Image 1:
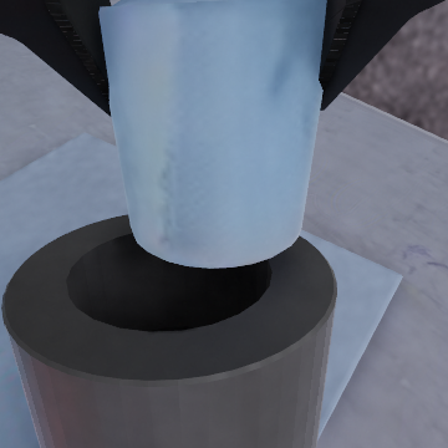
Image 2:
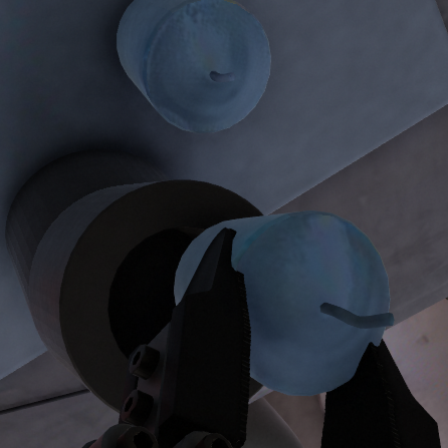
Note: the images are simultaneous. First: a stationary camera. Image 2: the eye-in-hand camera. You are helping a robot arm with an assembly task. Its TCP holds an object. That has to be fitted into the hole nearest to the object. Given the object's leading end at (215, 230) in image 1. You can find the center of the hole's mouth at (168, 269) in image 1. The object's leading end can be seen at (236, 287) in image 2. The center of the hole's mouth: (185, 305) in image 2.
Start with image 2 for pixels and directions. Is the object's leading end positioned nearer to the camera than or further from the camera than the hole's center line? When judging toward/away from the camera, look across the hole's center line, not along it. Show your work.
Image 2: leading end at (236, 287), hole at (185, 305)
Image 1: leading end at (215, 230), hole at (168, 269)
Let g be the gap along the axis, d the offset away from image 2's camera, and s the offset downward in image 2
s ≈ -7.6 mm
In image 2 it looks 10.5 mm out along the axis: 0.34 g + 0.94 d + 0.05 s = 10.5
In image 1 it looks 7.1 mm out along the axis: 0.87 g + 0.02 d - 0.49 s = 7.1
Solving: g = 3.6 mm, d = 10.3 mm
Final answer: Further

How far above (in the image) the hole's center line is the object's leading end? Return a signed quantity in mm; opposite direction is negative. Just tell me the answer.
7.6

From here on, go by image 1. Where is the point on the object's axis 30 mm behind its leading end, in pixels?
(213, 71)

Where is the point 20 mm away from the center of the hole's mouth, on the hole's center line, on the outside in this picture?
(161, 167)

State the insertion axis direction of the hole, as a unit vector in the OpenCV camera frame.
[0.05, 0.87, 0.49]

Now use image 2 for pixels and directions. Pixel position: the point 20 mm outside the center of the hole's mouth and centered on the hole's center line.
(213, 314)

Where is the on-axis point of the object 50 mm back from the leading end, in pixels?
(334, 309)

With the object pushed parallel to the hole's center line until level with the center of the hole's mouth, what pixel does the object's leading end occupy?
(230, 285)

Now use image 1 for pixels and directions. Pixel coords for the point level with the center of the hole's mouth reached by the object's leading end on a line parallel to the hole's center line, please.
(215, 247)
